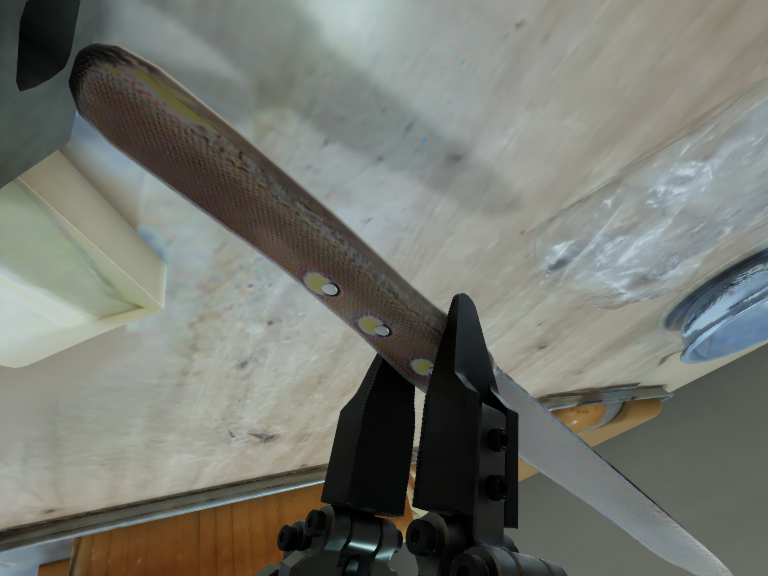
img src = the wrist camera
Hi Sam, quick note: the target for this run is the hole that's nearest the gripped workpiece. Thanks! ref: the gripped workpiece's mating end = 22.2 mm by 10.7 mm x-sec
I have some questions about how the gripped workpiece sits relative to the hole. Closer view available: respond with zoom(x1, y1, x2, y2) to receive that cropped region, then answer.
zoom(0, 0, 400, 400)
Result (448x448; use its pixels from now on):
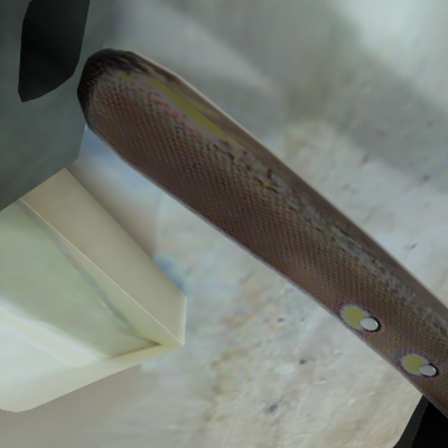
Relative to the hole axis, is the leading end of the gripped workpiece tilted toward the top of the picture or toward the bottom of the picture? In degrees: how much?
down, 1 degree
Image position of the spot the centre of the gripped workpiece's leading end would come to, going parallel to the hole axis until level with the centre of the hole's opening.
x=64, y=49
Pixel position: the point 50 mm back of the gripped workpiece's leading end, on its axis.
x=308, y=247
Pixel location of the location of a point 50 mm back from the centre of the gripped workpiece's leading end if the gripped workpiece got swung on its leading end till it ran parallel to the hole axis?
x=306, y=250
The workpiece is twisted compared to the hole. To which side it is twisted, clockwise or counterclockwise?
Clockwise
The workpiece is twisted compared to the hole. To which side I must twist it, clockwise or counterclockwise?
Counterclockwise
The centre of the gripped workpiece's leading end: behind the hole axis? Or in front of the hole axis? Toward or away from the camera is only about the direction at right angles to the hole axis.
behind
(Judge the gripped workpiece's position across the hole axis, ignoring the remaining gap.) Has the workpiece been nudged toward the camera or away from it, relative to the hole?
Away from it
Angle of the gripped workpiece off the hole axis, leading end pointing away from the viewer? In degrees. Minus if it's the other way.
0
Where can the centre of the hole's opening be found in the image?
x=54, y=44
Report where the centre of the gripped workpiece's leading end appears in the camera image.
x=92, y=73
